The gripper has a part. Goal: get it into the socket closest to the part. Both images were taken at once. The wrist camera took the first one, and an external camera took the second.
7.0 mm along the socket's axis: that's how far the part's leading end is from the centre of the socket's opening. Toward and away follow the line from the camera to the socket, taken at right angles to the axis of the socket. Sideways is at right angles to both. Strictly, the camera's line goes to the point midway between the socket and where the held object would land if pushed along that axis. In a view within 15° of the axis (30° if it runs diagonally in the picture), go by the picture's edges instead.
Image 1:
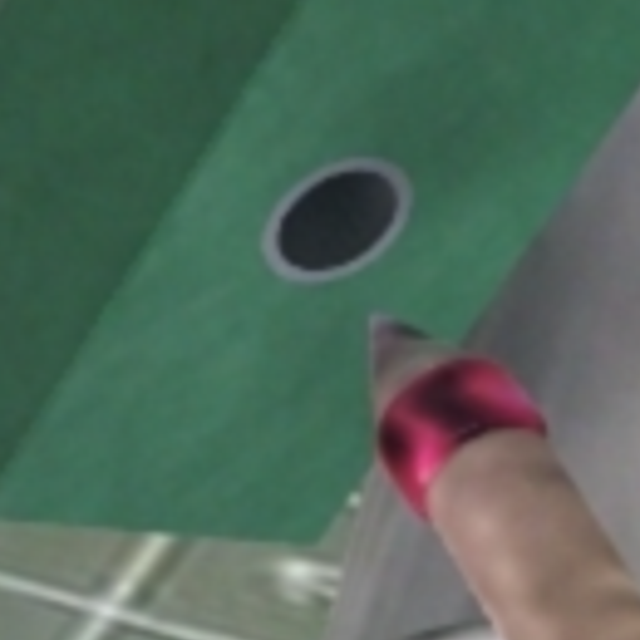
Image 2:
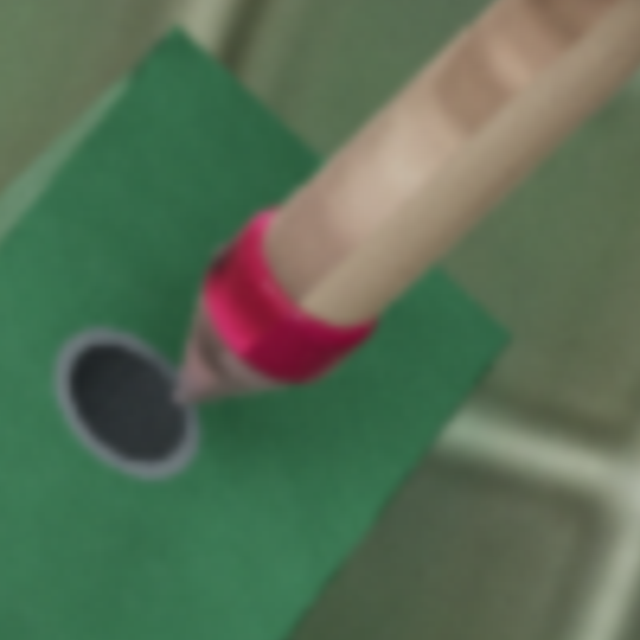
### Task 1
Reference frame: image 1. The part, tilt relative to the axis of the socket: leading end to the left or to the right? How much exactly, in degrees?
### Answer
0°
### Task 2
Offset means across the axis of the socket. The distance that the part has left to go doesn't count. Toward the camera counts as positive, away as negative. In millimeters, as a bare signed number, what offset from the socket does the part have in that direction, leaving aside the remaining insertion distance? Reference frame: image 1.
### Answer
-4
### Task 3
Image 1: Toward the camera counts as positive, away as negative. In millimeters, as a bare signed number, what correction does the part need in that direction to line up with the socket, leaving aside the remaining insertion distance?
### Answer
4
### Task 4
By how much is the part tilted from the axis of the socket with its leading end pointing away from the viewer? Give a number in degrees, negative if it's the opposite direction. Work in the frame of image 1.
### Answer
0
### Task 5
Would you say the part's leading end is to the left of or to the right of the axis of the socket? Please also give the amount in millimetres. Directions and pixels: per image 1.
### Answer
2 mm left
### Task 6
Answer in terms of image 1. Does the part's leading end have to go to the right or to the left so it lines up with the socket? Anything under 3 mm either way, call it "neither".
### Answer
neither
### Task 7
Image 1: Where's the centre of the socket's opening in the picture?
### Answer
[338, 221]
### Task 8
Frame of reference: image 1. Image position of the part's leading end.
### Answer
[374, 315]
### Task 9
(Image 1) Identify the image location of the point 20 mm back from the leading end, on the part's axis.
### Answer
[486, 493]
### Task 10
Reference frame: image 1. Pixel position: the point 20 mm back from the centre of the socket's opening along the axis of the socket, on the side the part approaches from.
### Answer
[449, 393]
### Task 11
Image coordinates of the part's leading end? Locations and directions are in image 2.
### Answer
[179, 400]
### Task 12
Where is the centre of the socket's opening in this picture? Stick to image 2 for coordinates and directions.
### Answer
[127, 403]
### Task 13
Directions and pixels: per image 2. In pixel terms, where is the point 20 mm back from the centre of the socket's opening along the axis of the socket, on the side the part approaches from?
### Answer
[273, 268]
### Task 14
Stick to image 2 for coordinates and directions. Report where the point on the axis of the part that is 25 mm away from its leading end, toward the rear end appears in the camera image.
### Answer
[363, 227]
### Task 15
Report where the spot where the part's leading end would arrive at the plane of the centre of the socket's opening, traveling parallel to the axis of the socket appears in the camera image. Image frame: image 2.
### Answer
[128, 447]
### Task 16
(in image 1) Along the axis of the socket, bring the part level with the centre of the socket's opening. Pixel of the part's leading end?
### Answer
[337, 256]
